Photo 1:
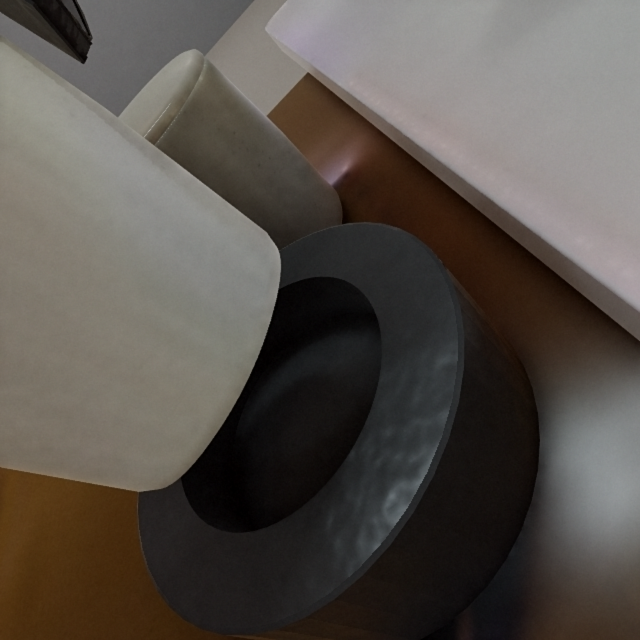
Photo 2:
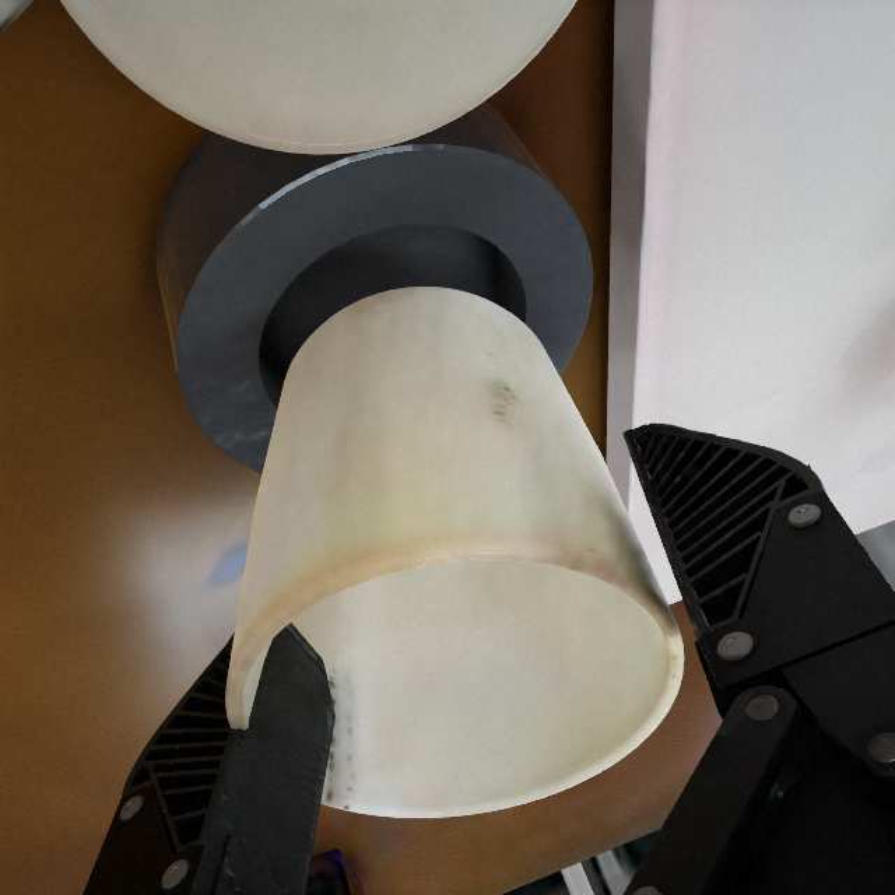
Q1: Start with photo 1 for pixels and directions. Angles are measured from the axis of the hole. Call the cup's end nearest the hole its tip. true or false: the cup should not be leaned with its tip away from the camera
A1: false
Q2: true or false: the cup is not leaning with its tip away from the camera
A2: true
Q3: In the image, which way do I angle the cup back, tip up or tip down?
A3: Tip down
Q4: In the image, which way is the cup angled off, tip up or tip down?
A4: Tip up
